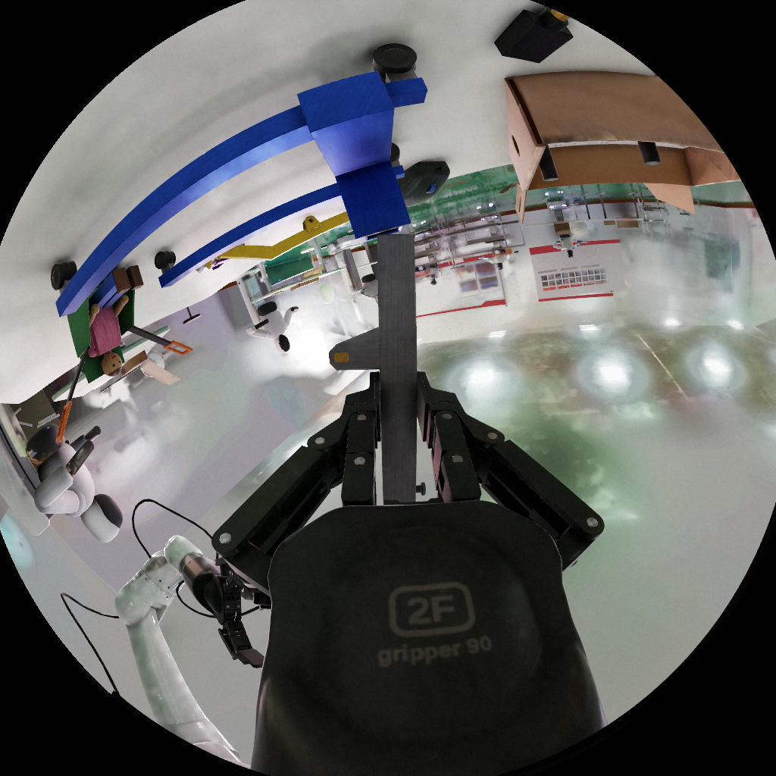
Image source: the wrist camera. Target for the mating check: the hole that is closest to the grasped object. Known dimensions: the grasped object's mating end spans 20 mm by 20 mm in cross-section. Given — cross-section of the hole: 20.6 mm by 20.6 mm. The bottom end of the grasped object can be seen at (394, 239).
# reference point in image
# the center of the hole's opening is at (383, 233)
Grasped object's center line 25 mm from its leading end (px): (395, 280)
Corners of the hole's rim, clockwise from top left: (365, 237), (401, 226), (399, 231), (367, 240)
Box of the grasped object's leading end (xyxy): [377, 233, 414, 245]
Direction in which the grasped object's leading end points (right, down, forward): [-0.02, -0.98, -0.18]
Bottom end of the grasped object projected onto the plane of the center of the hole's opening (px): (391, 229)
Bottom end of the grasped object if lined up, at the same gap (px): (386, 243)

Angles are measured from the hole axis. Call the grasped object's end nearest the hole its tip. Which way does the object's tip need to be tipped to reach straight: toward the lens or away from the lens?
Toward the lens, by 15°.

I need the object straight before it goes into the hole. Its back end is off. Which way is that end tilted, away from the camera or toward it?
Toward the camera.

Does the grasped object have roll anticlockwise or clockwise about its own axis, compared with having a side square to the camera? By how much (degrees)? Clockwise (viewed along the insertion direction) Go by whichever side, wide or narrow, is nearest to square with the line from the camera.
3° clockwise

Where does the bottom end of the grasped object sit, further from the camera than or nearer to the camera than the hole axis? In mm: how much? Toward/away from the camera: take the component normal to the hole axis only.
Hard to tell from this view: somewhere between 30.0 mm nearer and 6.0 mm nearer. I'd look again from closer, or from another side.

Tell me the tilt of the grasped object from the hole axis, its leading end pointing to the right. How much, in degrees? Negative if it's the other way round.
+15

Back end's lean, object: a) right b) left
b

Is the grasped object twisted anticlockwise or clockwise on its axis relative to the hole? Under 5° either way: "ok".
ok

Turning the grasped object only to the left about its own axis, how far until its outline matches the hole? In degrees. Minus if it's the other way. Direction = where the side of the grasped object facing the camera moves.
+2

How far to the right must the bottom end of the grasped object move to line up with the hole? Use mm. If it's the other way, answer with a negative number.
-5.4

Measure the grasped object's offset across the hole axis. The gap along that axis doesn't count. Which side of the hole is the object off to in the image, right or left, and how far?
Right, 5.4 mm
